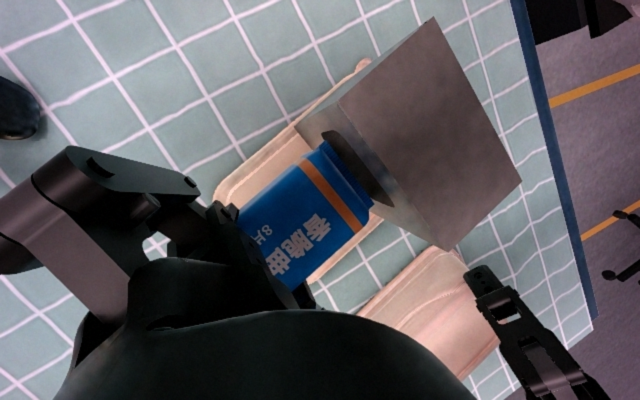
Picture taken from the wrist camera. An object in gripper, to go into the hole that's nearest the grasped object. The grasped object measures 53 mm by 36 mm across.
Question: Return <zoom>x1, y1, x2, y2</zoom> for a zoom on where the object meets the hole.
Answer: <zoom>250, 90, 450, 290</zoom>
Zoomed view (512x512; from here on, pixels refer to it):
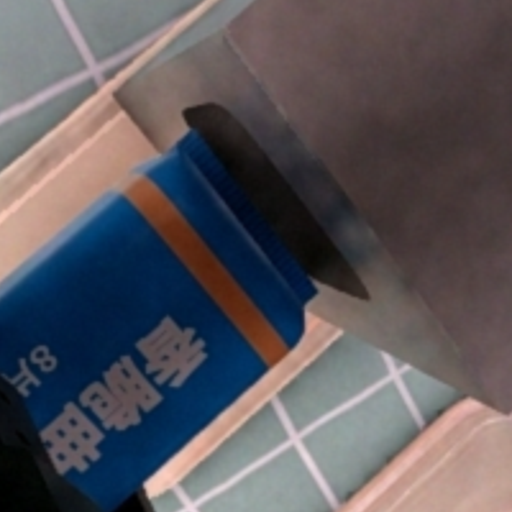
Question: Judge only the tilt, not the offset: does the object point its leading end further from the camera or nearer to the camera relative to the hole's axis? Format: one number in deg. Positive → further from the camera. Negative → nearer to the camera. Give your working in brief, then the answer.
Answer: If it were straight, the object would be seen about 78° from end-on
It's seen about 77° from end-on
Its rear end leans 78 - 77 = 1° nearer to the camera, so its leading end points further from the camera
Answer: 1
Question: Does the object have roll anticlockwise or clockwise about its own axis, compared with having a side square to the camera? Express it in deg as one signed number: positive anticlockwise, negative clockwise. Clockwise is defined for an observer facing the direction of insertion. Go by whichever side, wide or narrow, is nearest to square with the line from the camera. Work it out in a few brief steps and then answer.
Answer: Across its leading end, its midline runs from (198, 134) to (314, 286)
Square to the camera, that would run from (193, 139) to (324, 288)
So it's rolled about 16° clockwise
Answer: -16
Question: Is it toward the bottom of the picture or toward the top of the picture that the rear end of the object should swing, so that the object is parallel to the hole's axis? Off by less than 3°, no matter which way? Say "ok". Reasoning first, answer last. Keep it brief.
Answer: Leading end at (259, 213)
50 mm back along its center line: (99, 353)
If it were straight, that would be at (101, 356)
The difference has a component of 3.5 px toward the top of the picture
At about 4.3 px/mm, that's 3.5 / 4.3 = 0.8 mm
Its rear end leans asin(0.8 / 50) = 1° that way, so its leading end points toward the bottom of the picture
Answer: ok
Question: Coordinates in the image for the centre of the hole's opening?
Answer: (271, 203)
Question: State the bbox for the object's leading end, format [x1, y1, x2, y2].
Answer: [198, 134, 315, 286]
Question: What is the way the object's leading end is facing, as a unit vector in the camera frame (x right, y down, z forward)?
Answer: [0.75, -0.66, 0.07]
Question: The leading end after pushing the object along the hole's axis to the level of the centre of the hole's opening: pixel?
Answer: (268, 204)
